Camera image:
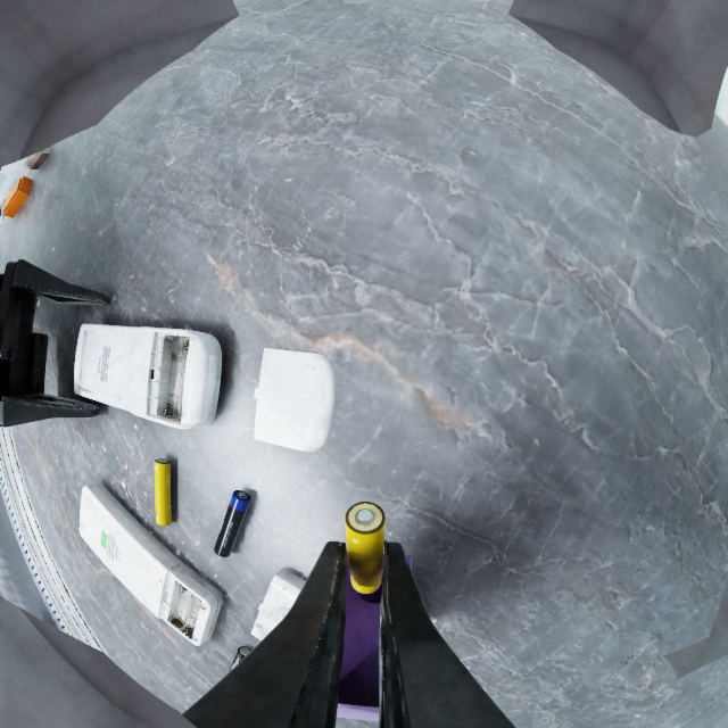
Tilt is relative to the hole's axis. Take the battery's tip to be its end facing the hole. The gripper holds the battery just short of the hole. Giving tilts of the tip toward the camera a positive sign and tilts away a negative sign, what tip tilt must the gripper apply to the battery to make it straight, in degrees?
+8.1°

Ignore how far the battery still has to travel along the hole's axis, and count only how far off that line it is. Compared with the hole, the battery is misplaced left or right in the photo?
Left
